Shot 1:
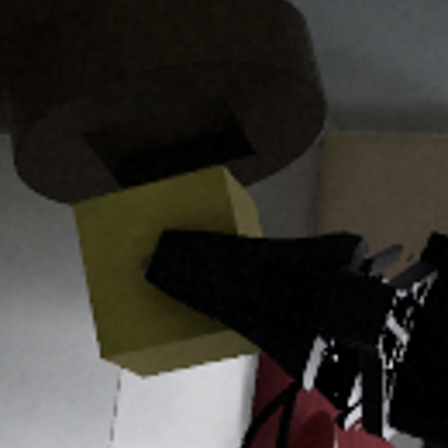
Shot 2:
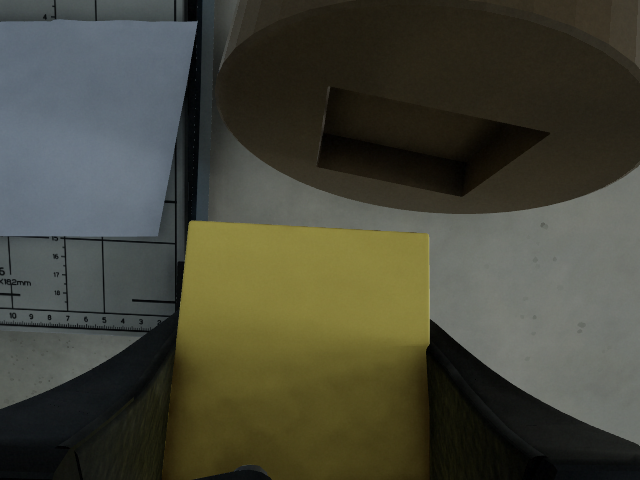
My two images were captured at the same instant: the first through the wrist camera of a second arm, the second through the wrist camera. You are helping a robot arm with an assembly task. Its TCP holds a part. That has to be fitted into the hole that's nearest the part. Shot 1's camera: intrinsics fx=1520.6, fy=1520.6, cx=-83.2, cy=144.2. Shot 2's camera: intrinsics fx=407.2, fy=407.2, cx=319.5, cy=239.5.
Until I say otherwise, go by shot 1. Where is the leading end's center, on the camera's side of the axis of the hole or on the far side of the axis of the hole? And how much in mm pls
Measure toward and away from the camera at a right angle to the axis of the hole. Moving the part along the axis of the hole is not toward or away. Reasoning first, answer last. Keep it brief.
Shot 1: leading end at (165, 201), hole at (170, 143)
Shot 2: leading end at (307, 245), hole at (409, 153)
Let g be the gap along the axis, d the offset away from shot 1's camera, and s the offset to the right in shot 1
s ≈ -6.1 mm
In shot 1 it looks 21.8 mm out along the axis: 0.9 g + 0.44 d = 21.8
In shot 2 it looks -27.1 mm across the axis (right is positive): 0.92 d + 0.38 s = -27.1
Solving: g = 37.4 mm, d = -26.9 mm
=> Camera's side, 26.9 mm
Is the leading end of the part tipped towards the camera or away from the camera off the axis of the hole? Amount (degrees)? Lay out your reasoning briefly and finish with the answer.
If it were straight, the part would be seen about 66° from end-on
It's seen about 74° from end-on
Its tail end leans 74 - 66 = 8° away from the camera, so its leading end points towards the camera
=> Towards, 8°
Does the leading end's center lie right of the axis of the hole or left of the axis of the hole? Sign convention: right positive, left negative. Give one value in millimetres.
-6.1
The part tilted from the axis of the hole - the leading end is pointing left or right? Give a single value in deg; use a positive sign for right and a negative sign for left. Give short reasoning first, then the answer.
Leading end at (165, 201)
50 mm back along its center line: (191, 326)
If it were straight, that would be at (188, 321)
The difference has a component of 2.7 px right
At about 2.68 px/mm, that's 2.7 / 2.68 = 1.0 mm
Its tail end leans asin(1.0 / 50) = 1° that way, so its leading end points left
=> -1
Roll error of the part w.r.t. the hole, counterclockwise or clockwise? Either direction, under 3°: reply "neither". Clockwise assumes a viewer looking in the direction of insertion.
neither
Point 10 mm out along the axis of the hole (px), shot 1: (174, 165)
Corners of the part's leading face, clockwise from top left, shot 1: (71, 202), (223, 163), (254, 200), (114, 234)
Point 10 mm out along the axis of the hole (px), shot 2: (404, 181)
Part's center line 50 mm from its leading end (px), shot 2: (299, 410)
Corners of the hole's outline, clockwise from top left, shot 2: (327, 85), (551, 133), (461, 197), (316, 166)
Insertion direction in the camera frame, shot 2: [0.19, -0.96, 0.19]
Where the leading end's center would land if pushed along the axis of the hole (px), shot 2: (329, 138)
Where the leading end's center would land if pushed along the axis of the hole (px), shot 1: (149, 117)
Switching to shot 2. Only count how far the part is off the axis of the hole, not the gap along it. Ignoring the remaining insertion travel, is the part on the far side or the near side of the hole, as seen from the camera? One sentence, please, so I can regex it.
It is on the near side.
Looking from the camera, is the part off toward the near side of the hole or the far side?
Near side
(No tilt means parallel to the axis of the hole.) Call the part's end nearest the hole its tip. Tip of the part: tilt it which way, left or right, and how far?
9° to the right
